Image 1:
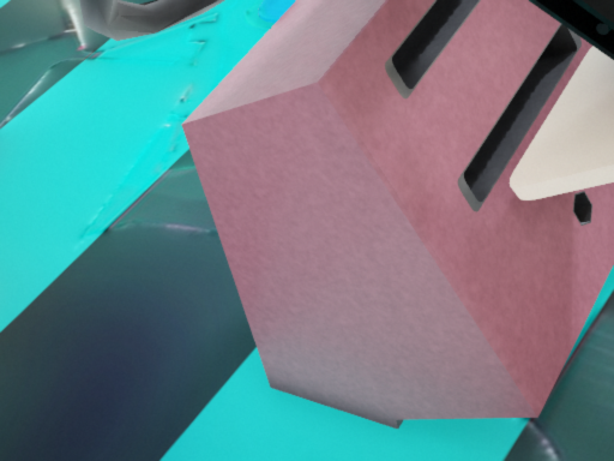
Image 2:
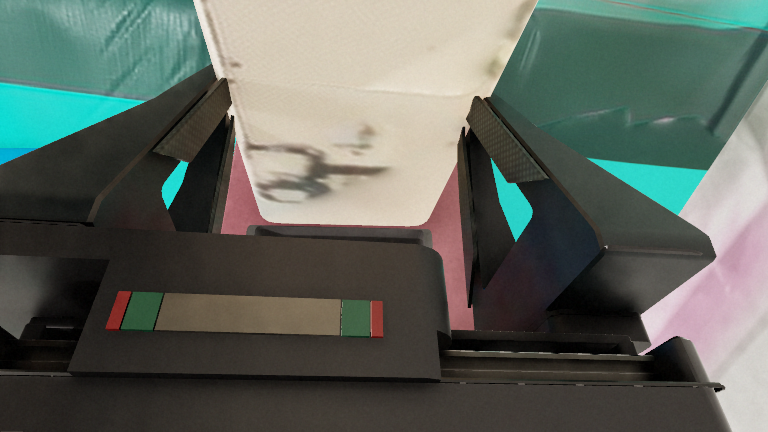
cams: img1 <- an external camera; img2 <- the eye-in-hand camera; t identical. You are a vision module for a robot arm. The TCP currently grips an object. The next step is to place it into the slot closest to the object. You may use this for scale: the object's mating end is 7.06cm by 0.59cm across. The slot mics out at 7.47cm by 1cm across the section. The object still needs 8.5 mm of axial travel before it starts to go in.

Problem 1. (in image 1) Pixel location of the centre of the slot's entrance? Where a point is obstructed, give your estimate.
[524, 107]
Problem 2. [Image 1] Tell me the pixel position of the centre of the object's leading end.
[554, 117]
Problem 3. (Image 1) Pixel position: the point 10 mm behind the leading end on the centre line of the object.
[584, 109]
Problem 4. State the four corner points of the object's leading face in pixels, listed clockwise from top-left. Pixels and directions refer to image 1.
[590, 43], [600, 59], [515, 200], [503, 183]
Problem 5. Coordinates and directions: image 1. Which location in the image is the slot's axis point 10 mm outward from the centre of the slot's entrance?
[554, 100]
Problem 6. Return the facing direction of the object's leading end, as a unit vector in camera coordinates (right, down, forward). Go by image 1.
[-0.64, 0.16, 0.75]
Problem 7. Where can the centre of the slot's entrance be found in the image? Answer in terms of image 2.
[340, 237]
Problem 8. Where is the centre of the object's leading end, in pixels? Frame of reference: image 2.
[345, 219]
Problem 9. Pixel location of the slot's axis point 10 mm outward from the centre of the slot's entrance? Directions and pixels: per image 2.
[341, 226]
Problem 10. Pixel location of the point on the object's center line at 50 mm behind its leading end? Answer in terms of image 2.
[352, 153]
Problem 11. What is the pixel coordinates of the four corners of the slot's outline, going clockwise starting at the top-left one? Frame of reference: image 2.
[255, 225], [423, 229], [425, 249], [252, 246]
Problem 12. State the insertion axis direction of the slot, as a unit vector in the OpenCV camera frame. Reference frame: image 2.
[-0.09, 0.51, 0.86]
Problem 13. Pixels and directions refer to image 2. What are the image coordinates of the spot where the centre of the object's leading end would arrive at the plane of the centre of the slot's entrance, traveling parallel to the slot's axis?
[345, 229]
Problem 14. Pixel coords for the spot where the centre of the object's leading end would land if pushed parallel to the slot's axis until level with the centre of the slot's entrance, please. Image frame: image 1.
[529, 123]
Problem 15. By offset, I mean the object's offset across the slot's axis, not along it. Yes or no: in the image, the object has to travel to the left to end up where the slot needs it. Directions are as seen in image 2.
Yes
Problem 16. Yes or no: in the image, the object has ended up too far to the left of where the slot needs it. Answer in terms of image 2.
No
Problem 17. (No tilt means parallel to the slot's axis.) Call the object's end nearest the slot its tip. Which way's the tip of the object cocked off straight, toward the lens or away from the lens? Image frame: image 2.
Away
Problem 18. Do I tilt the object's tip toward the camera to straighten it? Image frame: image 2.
Yes.
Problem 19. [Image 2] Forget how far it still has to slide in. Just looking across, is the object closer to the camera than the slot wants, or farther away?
farther away
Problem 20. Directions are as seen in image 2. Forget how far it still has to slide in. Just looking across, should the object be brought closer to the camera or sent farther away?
closer
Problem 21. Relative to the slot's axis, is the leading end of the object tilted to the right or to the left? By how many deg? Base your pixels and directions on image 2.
left, 1.4°
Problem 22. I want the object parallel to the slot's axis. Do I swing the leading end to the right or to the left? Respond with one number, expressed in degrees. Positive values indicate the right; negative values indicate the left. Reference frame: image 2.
1.4
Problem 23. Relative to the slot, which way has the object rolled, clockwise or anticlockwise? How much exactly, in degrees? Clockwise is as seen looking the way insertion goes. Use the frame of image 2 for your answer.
anticlockwise, 0.8°
